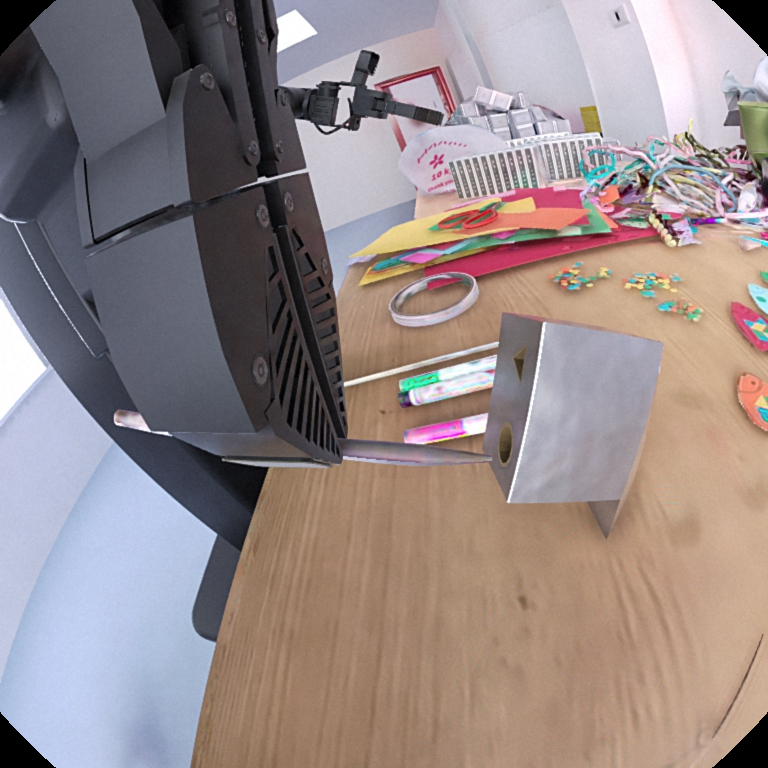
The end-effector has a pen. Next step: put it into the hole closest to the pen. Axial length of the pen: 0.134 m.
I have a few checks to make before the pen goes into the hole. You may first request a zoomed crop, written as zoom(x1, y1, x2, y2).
zoom(360, 390, 520, 550)
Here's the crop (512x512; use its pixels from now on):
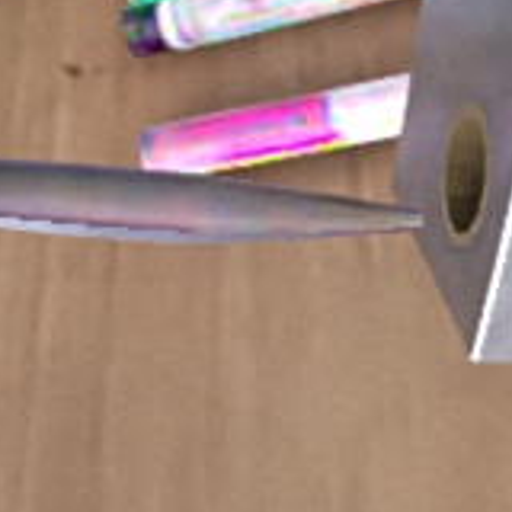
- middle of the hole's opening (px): (464, 173)
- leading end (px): (419, 220)
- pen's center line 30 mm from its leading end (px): (109, 201)
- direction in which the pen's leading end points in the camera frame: [1.00, 0.08, -0.03]
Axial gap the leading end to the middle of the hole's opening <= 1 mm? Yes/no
no
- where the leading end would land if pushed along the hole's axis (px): (459, 221)
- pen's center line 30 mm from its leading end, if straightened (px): (109, 201)
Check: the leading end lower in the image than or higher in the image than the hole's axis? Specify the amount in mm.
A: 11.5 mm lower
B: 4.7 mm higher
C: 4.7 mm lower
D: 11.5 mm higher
C
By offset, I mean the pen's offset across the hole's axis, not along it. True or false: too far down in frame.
True
